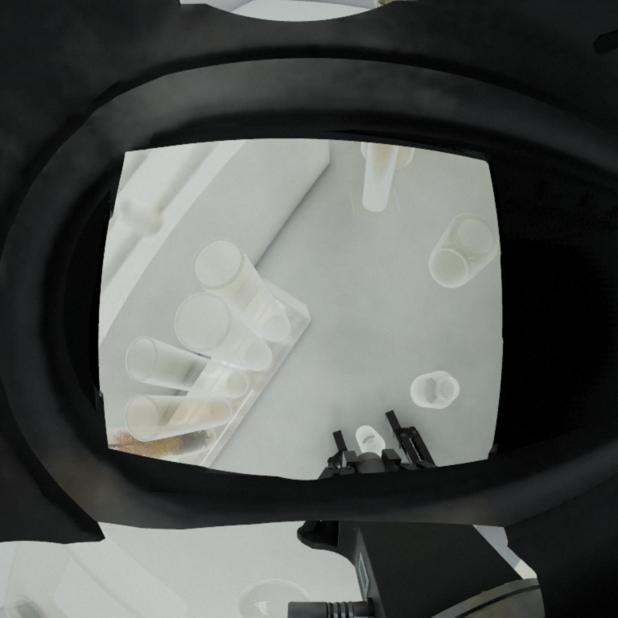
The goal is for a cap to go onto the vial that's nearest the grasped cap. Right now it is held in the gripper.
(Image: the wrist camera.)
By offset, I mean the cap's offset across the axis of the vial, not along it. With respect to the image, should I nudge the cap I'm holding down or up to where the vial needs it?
up
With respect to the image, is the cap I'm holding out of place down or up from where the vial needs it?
down
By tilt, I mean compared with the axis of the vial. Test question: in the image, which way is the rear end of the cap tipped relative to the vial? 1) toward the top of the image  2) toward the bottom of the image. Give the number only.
2
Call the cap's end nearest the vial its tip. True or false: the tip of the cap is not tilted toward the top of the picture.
False
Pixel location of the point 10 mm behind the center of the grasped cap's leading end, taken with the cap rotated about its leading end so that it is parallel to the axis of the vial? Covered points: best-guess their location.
(368, 468)
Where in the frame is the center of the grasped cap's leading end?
(367, 464)
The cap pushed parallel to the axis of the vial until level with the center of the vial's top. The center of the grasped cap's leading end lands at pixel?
(363, 456)
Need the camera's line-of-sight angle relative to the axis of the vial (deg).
13°
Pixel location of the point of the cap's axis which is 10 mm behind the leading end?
(369, 471)
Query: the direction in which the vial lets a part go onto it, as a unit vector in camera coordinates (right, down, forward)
[0.09, 0.27, 0.96]
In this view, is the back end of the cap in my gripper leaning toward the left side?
No
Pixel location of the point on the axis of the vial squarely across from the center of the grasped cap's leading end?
(379, 456)
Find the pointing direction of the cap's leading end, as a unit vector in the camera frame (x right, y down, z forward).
[-0.01, 0.05, 1.00]
